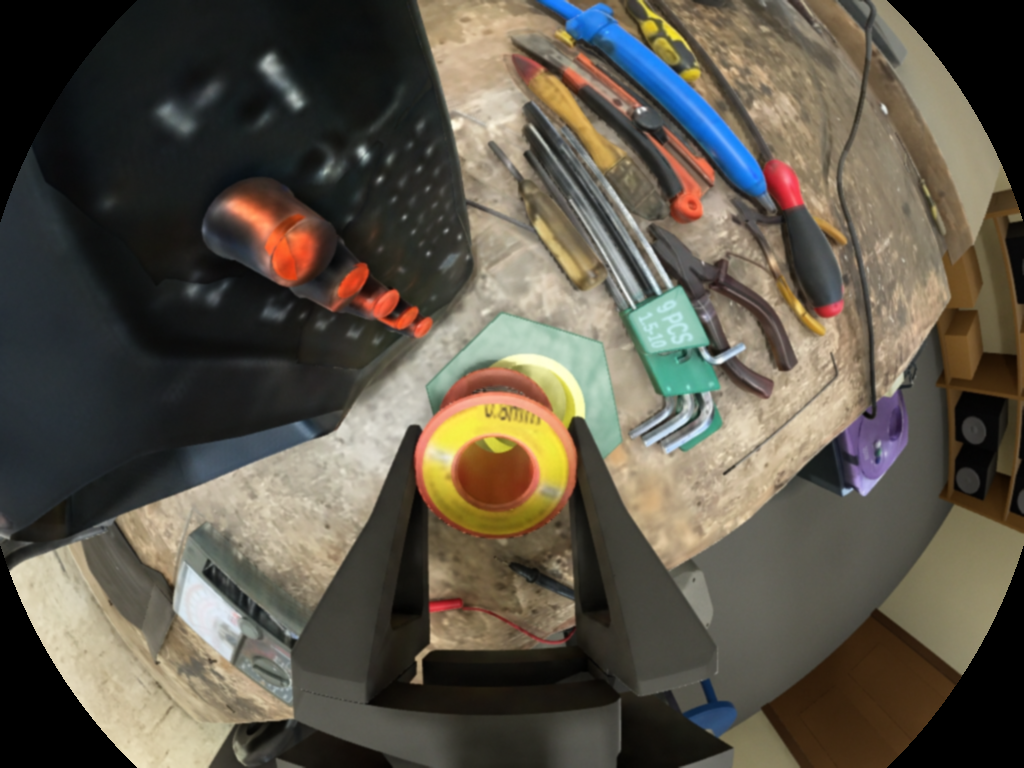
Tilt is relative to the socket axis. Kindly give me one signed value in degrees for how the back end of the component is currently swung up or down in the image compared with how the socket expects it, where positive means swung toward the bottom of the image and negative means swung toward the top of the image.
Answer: +5.6°
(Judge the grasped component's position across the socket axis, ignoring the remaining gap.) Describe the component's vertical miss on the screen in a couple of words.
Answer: Too far up
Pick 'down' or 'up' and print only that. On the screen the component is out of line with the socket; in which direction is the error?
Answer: up
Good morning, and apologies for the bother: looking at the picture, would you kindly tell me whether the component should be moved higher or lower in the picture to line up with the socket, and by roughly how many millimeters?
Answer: Lower, by 1.3 mm
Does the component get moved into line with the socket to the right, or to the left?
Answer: right
